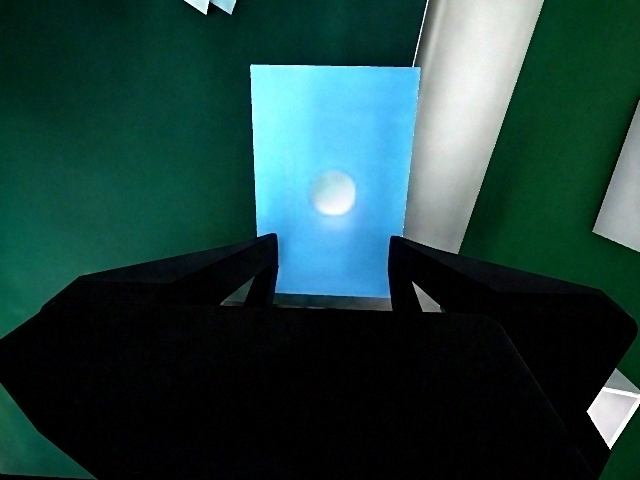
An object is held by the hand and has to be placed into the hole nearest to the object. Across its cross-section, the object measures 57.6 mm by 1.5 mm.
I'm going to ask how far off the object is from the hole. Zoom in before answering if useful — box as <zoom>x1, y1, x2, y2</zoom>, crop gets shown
<zoom>140, 0, 520, 380</zoom>
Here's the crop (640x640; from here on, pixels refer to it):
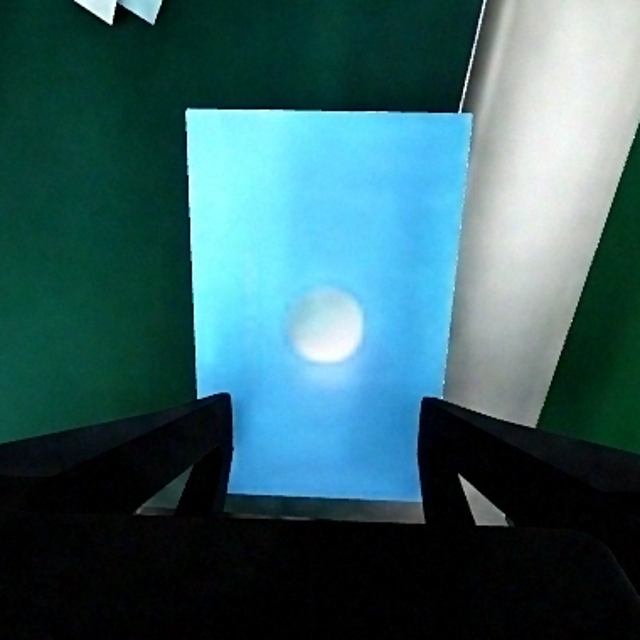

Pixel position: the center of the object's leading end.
(314, 496)

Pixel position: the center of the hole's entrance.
(246, 517)

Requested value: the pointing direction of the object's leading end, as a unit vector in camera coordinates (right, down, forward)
[-0.02, 0.95, 0.31]

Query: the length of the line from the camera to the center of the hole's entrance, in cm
14.3 cm

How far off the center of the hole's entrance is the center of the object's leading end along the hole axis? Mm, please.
9 mm

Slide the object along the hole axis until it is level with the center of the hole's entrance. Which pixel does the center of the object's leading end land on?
(314, 526)

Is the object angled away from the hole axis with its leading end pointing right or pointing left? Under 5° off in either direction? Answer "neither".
neither

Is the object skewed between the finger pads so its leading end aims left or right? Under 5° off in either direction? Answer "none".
none

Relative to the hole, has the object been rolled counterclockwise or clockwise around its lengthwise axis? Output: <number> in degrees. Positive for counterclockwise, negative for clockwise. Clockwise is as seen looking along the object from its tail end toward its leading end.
4

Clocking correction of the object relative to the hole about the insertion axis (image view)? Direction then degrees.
CW 4 deg

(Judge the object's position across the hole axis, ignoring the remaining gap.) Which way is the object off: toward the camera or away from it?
Toward the camera, 5 mm.

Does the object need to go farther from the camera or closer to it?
Farther from the camera, by 5 mm.

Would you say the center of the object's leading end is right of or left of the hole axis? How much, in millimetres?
right, 18 mm

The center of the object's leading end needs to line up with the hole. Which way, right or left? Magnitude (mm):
left, 18 mm
